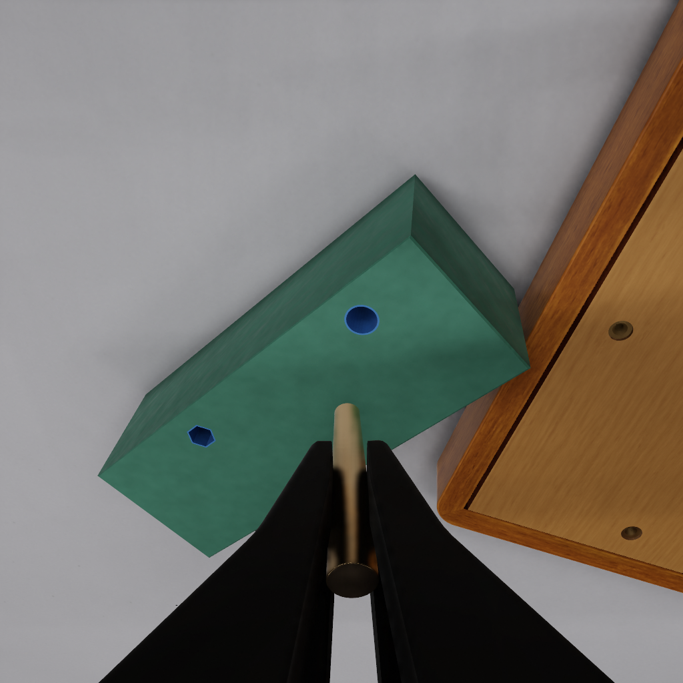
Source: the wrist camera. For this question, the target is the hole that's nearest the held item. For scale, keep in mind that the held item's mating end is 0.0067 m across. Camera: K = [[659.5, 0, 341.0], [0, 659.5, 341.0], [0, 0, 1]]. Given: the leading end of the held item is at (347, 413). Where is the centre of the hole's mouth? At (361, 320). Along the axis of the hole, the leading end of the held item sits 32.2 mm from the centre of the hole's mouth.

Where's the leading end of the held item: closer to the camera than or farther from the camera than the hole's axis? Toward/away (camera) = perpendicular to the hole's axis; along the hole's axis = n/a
Farther

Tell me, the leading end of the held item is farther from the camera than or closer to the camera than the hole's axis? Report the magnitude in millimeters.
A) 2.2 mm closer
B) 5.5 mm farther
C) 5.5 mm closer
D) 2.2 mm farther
D

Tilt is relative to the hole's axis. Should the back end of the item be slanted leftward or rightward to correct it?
It should be slanted leftward.

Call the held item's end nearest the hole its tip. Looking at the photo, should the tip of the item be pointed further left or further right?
It should be pointed further right.

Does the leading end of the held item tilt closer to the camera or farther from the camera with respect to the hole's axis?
Farther

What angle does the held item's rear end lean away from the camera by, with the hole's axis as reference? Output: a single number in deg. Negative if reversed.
-4

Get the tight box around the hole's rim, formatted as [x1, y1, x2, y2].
[346, 306, 377, 333]

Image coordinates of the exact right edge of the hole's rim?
(377, 322)

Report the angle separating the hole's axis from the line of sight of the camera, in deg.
32 deg

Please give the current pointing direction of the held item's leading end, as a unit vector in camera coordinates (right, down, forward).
[-0.01, -0.51, 0.86]

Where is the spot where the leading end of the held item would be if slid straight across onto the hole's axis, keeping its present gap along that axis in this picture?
(346, 404)

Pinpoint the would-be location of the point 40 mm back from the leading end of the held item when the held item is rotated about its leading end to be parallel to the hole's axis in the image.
(317, 584)

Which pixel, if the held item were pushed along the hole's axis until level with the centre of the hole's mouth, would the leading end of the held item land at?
(361, 328)
